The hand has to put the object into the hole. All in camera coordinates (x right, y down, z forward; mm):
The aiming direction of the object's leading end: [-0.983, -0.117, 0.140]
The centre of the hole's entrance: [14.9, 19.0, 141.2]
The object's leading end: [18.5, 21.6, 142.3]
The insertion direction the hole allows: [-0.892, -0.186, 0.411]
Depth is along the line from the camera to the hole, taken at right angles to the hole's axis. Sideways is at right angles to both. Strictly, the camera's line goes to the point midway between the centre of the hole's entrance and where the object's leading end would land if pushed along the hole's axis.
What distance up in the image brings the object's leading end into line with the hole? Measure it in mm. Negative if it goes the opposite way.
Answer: 1.5
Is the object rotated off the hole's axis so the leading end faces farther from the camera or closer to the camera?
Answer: closer
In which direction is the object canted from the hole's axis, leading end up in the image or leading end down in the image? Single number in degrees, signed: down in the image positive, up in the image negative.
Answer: 7
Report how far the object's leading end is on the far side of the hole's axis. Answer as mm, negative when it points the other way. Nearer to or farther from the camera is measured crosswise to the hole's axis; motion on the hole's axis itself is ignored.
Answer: 3.0
